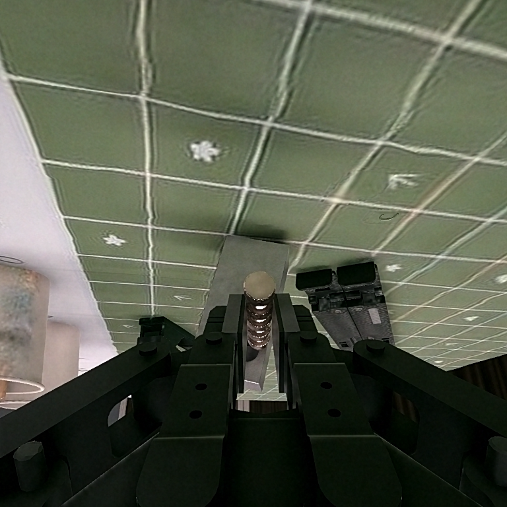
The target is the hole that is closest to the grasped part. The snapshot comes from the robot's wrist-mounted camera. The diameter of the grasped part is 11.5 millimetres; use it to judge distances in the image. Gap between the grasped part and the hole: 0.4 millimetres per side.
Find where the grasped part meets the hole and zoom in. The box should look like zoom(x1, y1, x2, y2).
zoom(200, 280, 300, 380)
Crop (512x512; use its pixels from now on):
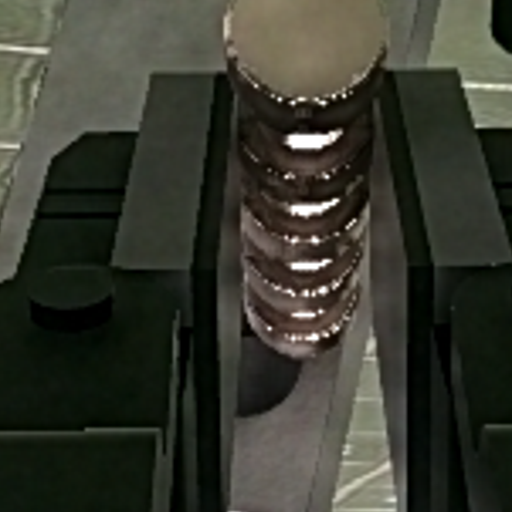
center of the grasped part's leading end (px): (301, 323)
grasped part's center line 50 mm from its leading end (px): (304, 164)
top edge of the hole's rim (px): (243, 299)
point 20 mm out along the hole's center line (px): (226, 308)
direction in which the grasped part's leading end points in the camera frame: [0.01, 0.47, 0.88]
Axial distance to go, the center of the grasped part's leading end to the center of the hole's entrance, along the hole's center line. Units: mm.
Hard to tell when looking along the axis: probably 0 to 6 mm. A look from the side would settle it.
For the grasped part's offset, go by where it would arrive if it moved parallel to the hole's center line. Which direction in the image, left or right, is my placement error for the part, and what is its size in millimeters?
Right, 6.2 mm
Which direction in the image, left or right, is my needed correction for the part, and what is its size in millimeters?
Left, 6.2 mm
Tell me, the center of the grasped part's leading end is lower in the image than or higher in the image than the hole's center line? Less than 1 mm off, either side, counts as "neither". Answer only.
higher
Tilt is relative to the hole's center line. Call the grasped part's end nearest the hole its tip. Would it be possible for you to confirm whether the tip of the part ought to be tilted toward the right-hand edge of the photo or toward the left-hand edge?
It ought to be tilted toward the right-hand edge.
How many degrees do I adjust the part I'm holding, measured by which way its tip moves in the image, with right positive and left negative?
4°
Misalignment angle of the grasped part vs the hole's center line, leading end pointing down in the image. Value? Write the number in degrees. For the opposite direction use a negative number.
1
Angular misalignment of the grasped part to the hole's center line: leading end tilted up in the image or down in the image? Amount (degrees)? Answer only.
down, 1 deg
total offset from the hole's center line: 7.0 mm
